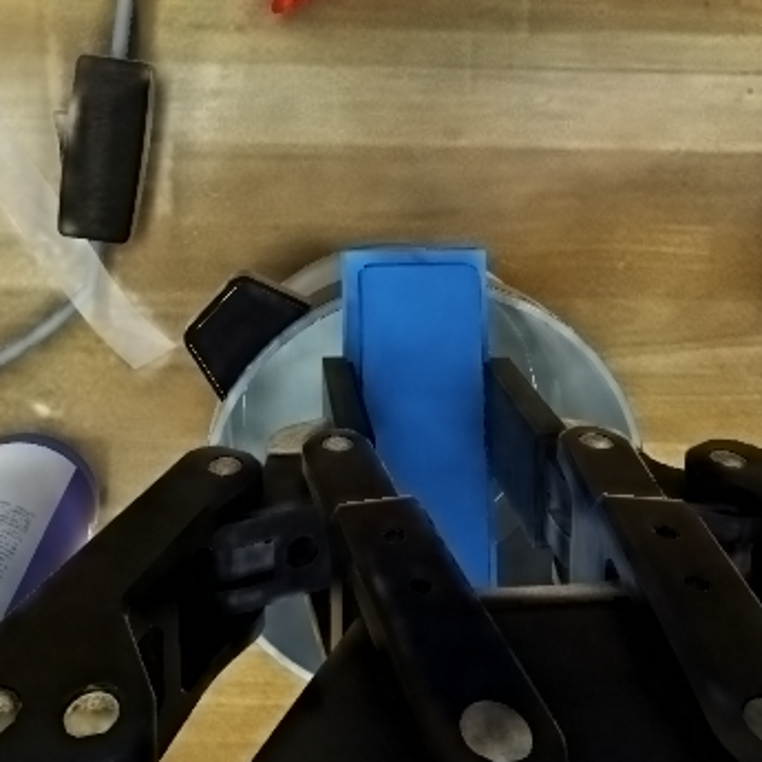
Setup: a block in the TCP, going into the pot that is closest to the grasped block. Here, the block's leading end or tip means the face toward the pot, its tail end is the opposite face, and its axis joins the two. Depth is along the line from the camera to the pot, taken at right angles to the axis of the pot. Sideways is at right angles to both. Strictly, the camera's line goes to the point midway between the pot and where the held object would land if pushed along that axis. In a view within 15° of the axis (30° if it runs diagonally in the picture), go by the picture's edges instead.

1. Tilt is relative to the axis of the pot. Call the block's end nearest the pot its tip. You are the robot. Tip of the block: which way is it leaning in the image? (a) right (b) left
b
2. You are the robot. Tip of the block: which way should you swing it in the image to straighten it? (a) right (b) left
a
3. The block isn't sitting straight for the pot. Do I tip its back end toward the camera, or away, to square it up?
Away
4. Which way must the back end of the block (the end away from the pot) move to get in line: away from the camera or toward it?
Away from the camera
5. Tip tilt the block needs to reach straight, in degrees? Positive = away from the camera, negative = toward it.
-10°
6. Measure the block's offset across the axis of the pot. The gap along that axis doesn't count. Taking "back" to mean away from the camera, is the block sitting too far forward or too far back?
too far forward
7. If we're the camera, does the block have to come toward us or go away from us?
away from us
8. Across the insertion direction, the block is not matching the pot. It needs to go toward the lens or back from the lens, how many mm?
Back from the lens, 30 mm.
